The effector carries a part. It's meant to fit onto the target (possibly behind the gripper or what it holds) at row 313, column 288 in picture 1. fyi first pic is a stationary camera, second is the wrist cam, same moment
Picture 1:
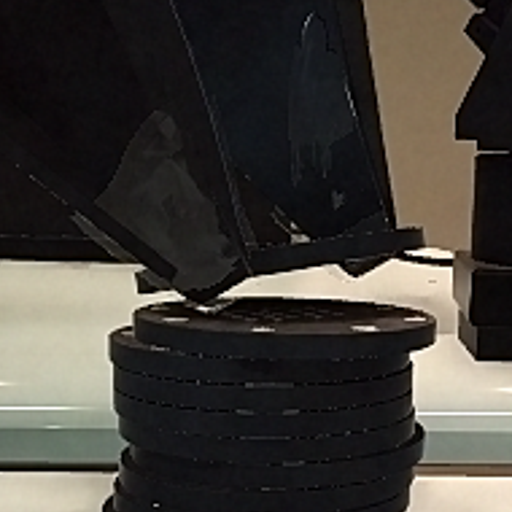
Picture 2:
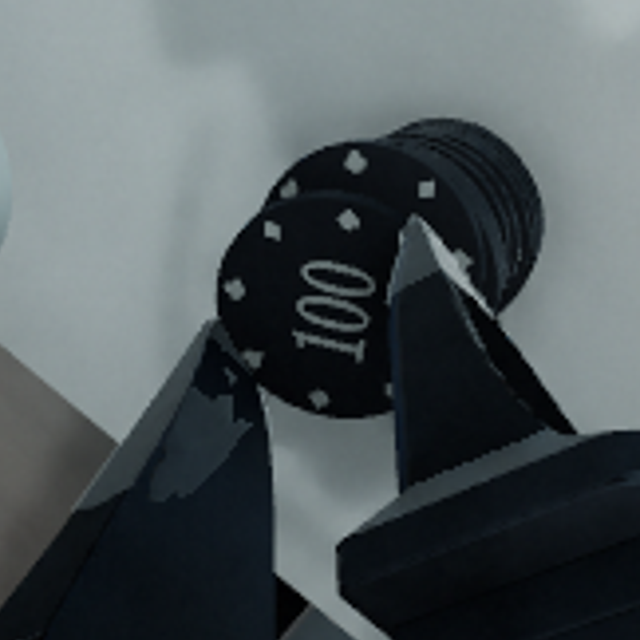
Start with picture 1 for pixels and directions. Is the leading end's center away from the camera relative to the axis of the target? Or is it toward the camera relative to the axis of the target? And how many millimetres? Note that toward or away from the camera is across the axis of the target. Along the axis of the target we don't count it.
away, 6.5 mm
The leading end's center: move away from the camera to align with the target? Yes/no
no
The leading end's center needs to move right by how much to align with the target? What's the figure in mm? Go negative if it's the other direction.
0.5
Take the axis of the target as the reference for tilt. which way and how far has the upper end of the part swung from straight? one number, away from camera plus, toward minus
+5°
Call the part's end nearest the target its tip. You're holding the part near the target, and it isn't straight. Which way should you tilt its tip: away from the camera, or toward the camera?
away
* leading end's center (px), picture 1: (285, 271)
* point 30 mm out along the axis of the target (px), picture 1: (292, 76)
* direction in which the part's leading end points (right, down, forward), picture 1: [0.16, 0.98, 0.10]
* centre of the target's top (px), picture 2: (363, 260)
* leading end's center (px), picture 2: (337, 303)
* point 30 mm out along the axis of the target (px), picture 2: (292, 321)
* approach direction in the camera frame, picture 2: [0.32, -0.13, 0.94]
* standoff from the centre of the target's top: 4.9 mm
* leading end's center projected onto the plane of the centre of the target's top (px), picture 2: (347, 293)
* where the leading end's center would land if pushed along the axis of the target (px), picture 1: (285, 307)
